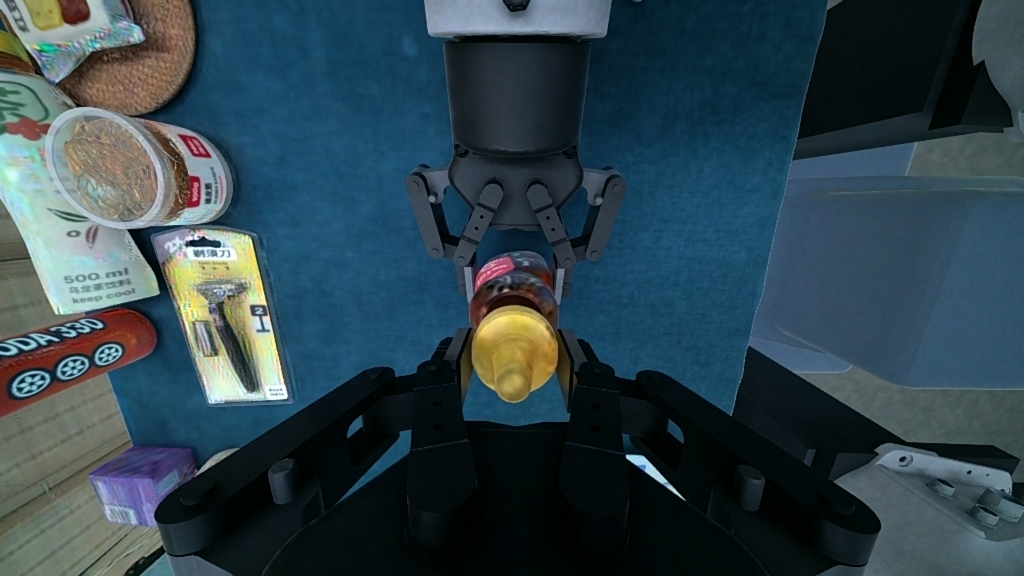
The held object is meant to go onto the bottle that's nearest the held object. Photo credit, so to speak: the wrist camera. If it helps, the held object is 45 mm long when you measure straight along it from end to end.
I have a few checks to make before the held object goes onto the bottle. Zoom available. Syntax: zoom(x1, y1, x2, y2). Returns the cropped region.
zoom(440, 280, 620, 460)
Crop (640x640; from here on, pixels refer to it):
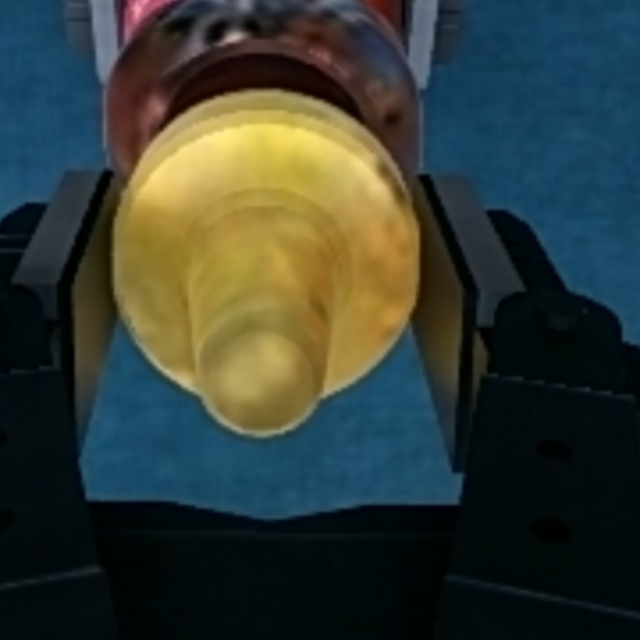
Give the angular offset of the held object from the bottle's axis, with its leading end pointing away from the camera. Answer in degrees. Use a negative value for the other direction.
7
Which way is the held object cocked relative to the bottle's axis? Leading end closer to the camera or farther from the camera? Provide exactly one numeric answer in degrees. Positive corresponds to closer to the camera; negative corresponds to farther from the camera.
-7
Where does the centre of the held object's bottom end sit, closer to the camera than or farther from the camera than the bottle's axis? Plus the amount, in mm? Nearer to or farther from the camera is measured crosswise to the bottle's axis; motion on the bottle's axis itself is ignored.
0.1 mm farther
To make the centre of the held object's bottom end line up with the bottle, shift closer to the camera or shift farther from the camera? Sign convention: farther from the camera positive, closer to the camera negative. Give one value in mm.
-0.1
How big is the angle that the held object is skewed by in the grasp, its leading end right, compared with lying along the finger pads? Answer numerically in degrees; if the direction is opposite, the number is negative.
1
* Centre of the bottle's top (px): (262, 177)
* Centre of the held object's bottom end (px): (265, 230)
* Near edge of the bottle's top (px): (262, 68)
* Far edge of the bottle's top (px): (261, 281)
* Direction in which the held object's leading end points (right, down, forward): [0.01, -0.13, 0.99]
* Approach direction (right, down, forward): [0.01, -0.26, 0.97]
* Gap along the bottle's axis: 19.2 mm
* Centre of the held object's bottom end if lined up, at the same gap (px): (261, 229)
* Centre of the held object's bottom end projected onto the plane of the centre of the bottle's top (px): (265, 178)
